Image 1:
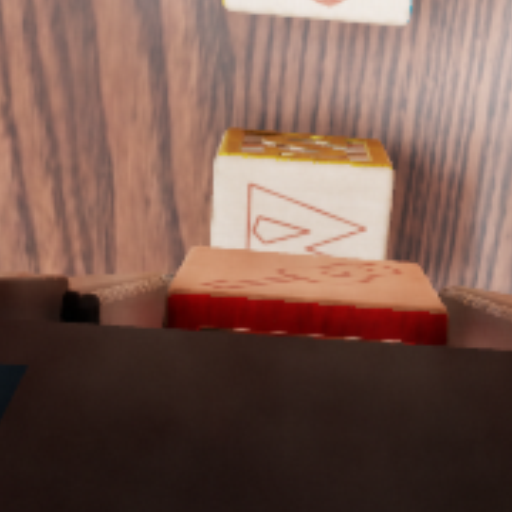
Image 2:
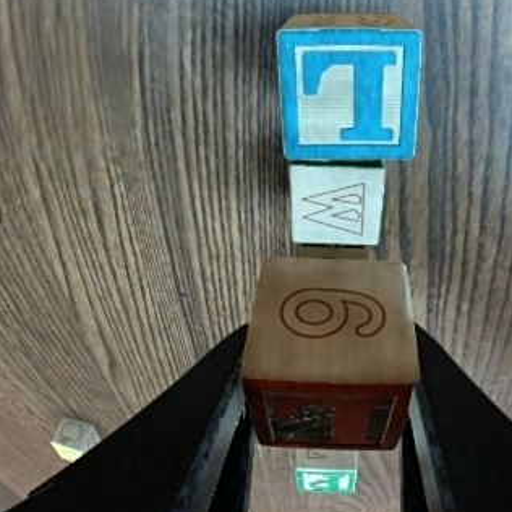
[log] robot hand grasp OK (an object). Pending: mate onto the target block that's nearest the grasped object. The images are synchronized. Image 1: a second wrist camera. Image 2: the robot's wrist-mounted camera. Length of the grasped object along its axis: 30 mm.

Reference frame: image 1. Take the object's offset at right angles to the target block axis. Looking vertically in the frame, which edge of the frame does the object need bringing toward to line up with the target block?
The top edge
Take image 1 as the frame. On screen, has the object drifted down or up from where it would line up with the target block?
Down
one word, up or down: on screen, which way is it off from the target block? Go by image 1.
down
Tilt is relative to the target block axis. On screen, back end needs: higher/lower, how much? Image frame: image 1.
Lower, 5.0°
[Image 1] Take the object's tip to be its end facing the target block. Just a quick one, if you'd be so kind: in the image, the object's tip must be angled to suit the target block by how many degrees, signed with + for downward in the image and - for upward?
-5.0°
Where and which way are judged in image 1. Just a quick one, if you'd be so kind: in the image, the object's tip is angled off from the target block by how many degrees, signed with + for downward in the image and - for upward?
+5.0°
